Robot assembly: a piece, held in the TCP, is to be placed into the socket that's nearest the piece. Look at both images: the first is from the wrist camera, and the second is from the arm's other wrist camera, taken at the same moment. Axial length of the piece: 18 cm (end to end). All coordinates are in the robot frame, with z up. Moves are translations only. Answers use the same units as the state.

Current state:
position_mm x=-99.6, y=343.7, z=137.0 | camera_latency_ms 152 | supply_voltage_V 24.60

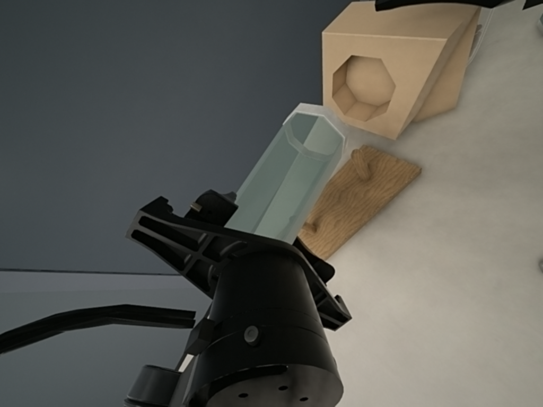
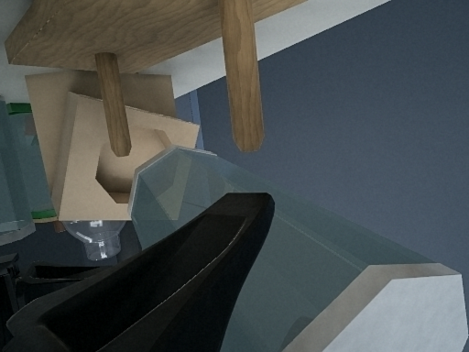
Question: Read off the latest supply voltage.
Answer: 24.60 V

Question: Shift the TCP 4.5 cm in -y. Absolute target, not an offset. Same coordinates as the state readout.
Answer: x=-99.6, y=298.7, z=137.0
